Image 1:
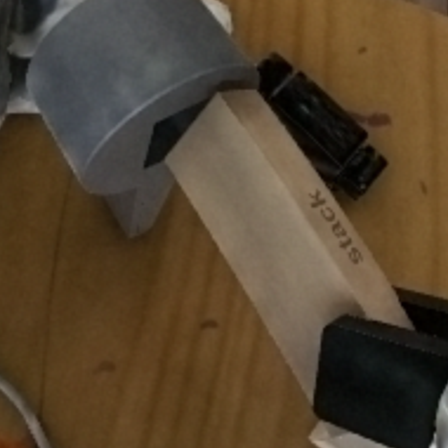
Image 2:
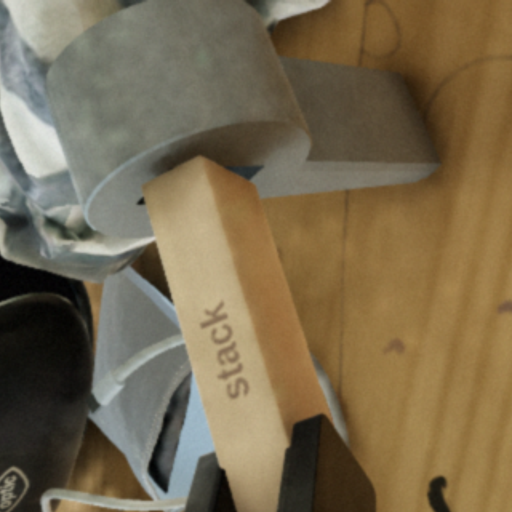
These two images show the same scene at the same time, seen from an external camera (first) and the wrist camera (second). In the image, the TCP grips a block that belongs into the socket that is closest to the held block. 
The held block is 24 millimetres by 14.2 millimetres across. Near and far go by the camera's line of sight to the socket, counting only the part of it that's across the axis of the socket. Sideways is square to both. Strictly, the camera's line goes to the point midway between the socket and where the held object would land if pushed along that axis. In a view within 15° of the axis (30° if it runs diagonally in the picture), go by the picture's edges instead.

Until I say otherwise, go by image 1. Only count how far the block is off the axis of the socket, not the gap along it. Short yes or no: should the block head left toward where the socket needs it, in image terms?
Yes

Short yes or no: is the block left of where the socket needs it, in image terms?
No

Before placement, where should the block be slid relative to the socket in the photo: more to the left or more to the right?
It should be slid more to the left.

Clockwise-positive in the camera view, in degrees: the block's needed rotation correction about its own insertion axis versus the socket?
-27°

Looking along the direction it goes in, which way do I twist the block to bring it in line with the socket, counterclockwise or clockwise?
Twist it 27° counterclockwise.

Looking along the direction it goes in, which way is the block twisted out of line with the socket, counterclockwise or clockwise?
It's twisted 27° clockwise out of line.

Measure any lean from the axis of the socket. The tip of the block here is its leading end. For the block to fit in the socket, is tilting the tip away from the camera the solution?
No

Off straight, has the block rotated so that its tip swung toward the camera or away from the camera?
Away from the camera

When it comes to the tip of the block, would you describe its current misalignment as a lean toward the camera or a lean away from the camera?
Away

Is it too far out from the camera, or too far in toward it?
Too far in toward the camera, 2.6 mm.
